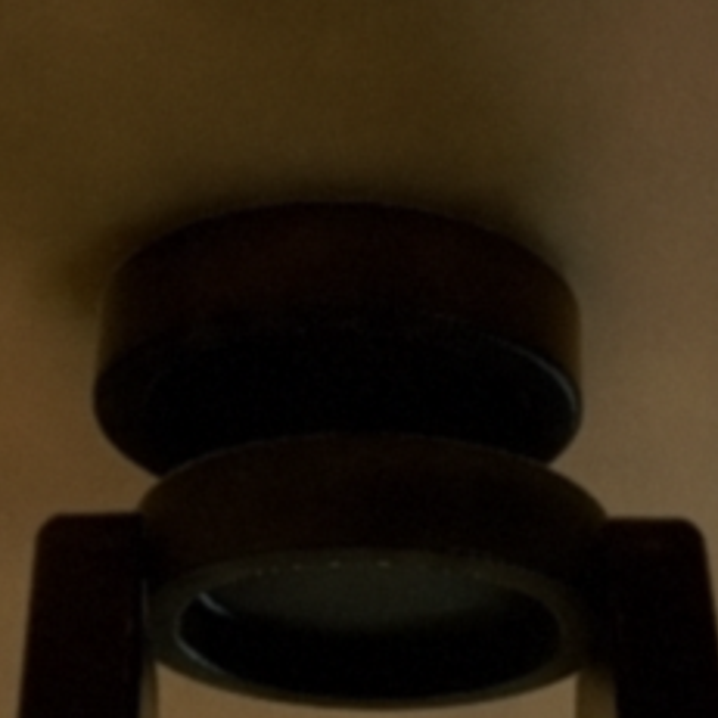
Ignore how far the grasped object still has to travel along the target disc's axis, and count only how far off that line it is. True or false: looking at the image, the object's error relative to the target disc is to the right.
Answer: True
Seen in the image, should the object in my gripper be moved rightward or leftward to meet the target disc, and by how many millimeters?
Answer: Leftward, 2.4 mm
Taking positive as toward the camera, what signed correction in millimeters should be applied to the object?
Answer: +6.3 mm
